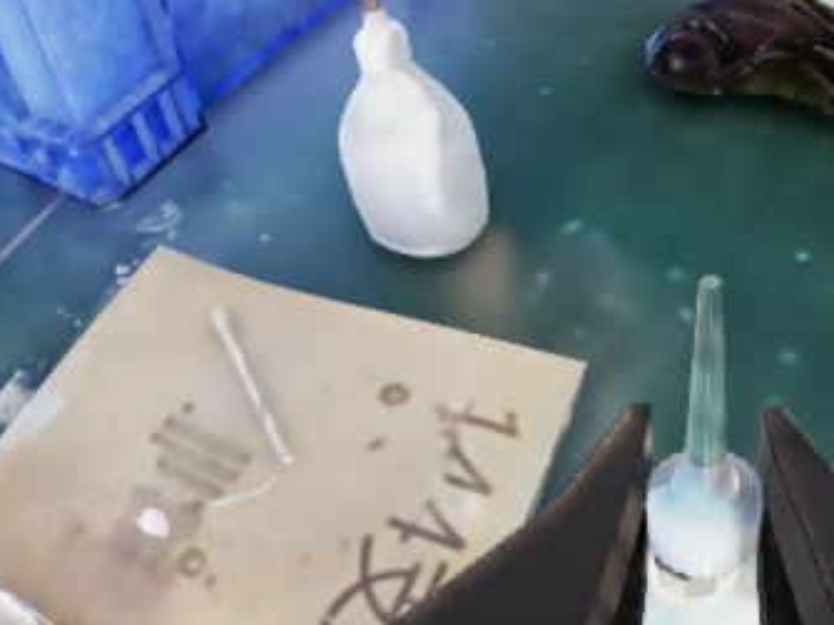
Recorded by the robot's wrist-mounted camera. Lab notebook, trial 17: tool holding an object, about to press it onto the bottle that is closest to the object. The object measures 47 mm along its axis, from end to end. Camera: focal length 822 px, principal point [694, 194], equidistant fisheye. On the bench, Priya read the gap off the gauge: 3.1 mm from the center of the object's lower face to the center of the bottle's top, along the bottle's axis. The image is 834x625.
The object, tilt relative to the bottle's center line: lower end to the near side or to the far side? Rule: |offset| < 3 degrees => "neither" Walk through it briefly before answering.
If it were straight, the object would be seen about 27° from end-on
It's seen about 33° from end-on
Its upper end leans 33 - 27 = 6° to the far side, so its lower end points to the near side
Answer: Near side
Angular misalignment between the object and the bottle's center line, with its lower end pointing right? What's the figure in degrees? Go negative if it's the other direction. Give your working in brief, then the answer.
Lower end at [703, 531]
30 mm back along its center line: [707, 391]
If it were straight, that would be at [702, 412]
The difference has a component of 5.6 px right
At about 8.69 px/mm, that's 5.6 / 8.69 = 0.6 mm
Its upper end leans asin(0.6 / 30) = 1° that way, so its lower end points left
Answer: -1
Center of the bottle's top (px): [690, 542]
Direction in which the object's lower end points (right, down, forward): [-0.01, 0.83, 0.55]
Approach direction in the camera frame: [0.01, 0.77, 0.64]
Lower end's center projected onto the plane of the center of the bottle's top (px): [703, 540]
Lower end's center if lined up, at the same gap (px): [690, 533]
